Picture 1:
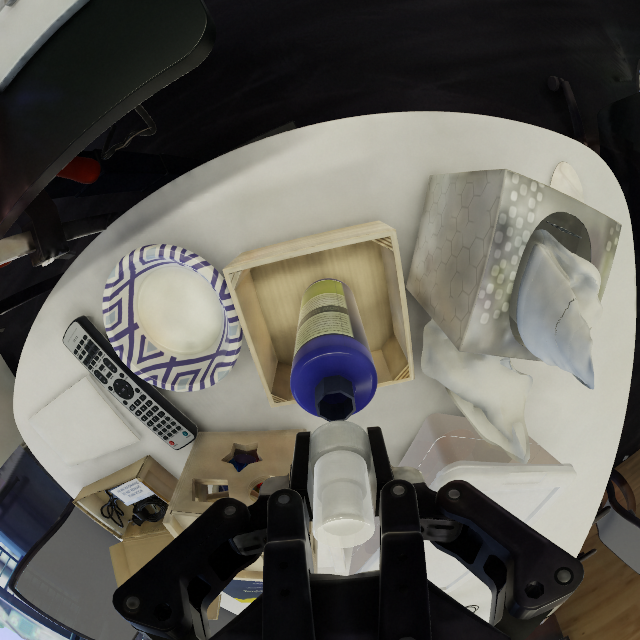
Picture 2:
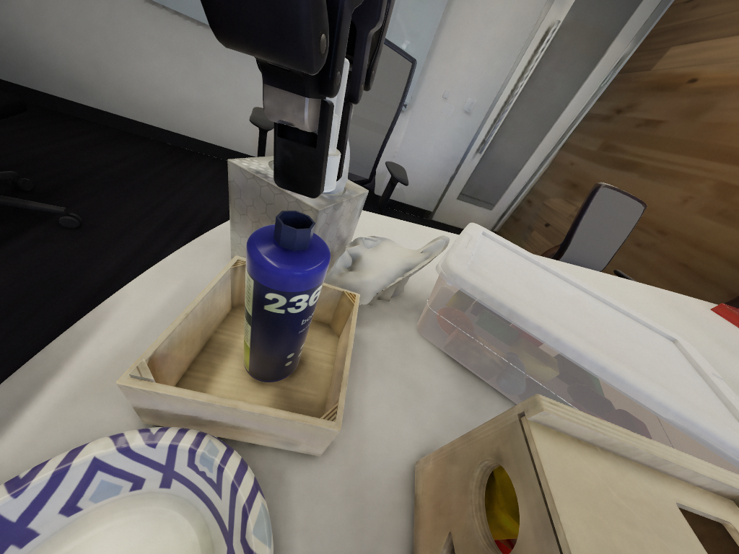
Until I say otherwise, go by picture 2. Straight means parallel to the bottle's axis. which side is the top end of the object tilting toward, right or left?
left
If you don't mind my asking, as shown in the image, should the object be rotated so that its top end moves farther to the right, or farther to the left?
Its top end should move 4° farther to the right.
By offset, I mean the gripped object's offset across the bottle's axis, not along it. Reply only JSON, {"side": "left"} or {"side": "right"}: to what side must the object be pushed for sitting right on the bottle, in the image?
{"side": "left"}
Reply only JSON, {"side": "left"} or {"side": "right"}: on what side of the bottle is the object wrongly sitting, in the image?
{"side": "right"}
